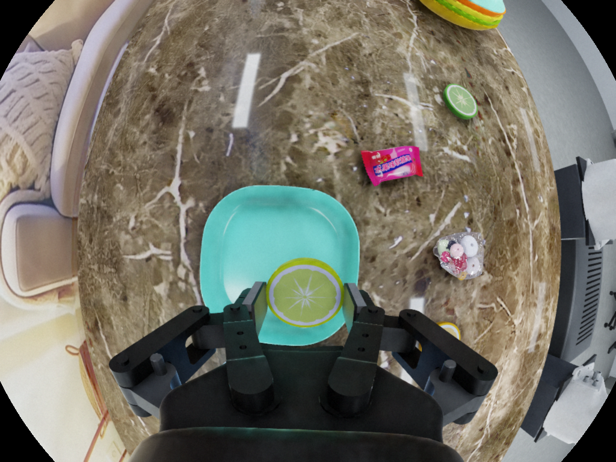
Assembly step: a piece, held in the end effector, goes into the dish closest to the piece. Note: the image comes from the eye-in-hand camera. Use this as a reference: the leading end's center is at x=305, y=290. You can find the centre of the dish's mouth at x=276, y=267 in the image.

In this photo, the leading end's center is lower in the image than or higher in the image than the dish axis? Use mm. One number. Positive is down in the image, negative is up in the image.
+13
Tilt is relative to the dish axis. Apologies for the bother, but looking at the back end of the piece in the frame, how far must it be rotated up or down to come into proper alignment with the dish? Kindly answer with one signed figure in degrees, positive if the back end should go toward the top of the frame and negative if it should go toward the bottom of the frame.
+19°
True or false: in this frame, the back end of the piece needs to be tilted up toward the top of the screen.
True
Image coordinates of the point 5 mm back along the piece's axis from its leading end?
x=305, y=294
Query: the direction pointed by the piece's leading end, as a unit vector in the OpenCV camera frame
[0.01, -0.27, 0.96]
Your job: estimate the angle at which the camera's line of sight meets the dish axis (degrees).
9
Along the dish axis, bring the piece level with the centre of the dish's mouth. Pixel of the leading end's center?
x=305, y=284
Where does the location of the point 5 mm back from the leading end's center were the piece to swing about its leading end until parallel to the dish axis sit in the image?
x=305, y=292
